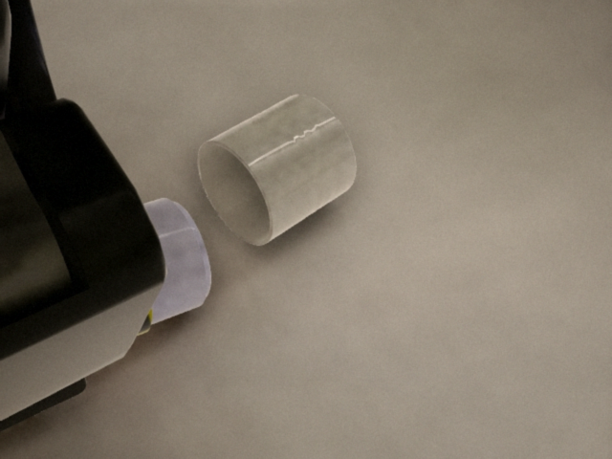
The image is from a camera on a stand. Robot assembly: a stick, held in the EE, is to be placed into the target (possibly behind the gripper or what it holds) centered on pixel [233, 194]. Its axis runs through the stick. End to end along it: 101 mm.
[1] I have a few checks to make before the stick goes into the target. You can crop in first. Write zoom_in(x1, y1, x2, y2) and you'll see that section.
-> zoom_in(100, 130, 350, 380)
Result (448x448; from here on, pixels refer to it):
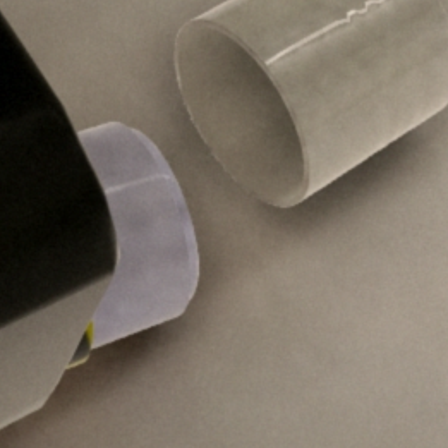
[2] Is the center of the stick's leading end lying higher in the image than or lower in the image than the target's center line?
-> Lower
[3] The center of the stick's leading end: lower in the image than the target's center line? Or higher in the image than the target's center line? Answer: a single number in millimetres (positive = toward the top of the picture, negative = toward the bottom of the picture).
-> -6
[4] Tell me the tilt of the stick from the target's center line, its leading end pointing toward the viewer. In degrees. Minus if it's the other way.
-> 1
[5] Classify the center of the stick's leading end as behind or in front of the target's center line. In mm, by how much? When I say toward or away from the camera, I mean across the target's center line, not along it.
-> In front, 1 mm
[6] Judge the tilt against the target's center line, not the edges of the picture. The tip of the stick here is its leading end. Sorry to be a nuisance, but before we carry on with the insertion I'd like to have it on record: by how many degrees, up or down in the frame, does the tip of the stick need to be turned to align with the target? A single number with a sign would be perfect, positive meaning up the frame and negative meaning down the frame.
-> +12°
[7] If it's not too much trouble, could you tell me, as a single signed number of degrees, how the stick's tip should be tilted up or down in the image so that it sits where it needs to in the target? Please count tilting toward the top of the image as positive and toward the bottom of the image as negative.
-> +12°
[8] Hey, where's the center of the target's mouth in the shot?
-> (239,115)
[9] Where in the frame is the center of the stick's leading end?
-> (156,215)
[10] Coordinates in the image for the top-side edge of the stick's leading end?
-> (124,128)
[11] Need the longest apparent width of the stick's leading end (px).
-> 186 px
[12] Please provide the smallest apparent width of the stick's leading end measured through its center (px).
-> 64 px
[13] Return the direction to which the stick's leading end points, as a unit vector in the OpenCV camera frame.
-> [0.83, -0.30, 0.47]
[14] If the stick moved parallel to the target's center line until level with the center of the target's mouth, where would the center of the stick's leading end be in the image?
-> (262,149)
